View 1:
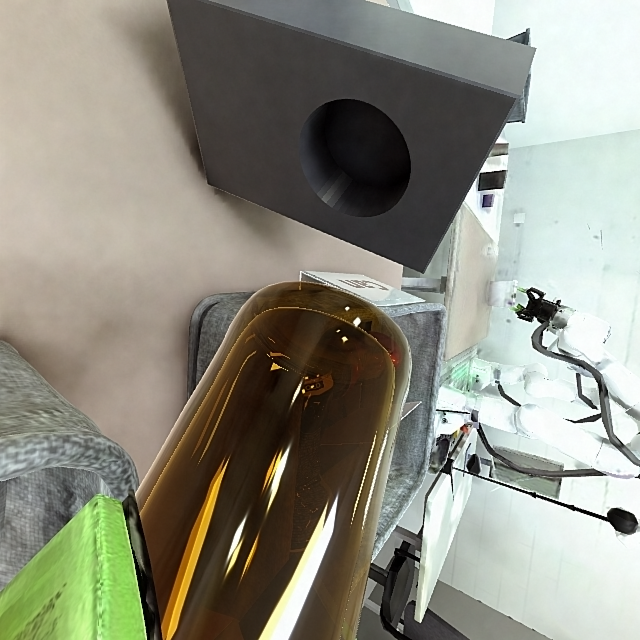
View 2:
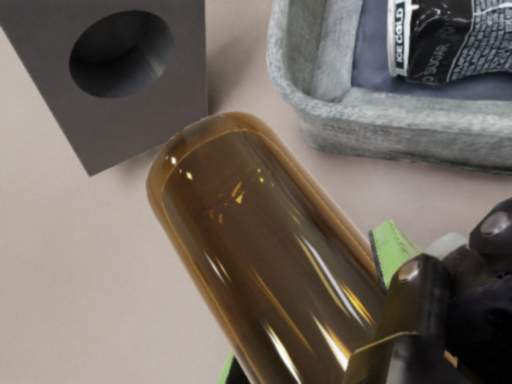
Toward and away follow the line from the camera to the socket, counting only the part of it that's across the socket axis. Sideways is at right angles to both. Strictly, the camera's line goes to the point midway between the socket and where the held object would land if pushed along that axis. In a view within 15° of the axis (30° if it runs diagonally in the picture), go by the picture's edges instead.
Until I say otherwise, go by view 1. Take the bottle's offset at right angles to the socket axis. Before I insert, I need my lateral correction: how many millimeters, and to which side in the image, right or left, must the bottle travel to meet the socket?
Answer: 27.1 mm, left
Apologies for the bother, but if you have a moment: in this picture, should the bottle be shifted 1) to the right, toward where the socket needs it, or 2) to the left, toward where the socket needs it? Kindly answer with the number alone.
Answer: 2
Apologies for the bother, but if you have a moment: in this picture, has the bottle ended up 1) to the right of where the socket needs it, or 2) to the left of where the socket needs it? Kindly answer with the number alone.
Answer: 1
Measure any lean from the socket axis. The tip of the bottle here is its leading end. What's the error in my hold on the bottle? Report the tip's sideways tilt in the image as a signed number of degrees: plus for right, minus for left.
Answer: -7°
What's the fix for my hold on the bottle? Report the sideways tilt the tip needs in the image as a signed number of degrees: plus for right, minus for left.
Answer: 7°
